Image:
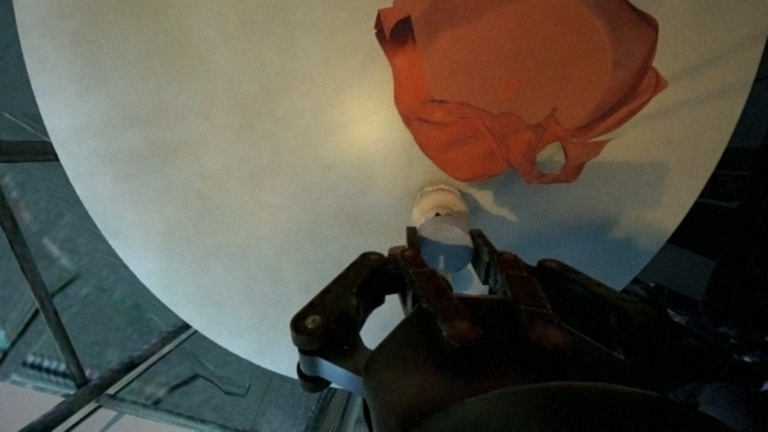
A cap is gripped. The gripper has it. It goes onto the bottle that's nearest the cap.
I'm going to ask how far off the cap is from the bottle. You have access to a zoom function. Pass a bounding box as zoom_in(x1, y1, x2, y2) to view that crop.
zoom_in(380, 170, 480, 270)
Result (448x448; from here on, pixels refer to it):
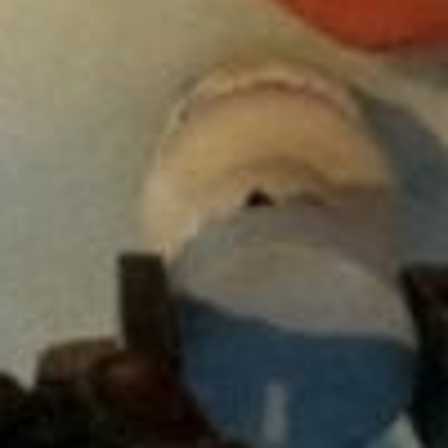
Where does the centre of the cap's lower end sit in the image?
[277, 313]
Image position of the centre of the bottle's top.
[272, 260]
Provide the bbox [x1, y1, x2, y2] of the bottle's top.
[191, 183, 355, 334]
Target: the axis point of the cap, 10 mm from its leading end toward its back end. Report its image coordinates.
[281, 345]
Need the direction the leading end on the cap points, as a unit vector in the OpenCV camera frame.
[0.16, -0.41, 0.90]
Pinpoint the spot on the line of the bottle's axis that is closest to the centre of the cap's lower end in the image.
[278, 326]
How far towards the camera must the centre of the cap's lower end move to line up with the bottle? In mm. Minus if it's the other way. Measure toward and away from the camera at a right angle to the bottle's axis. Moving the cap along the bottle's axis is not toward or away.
-2
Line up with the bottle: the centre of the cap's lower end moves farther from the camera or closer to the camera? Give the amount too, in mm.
2 mm farther
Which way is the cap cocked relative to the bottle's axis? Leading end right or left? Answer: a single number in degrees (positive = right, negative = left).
-1
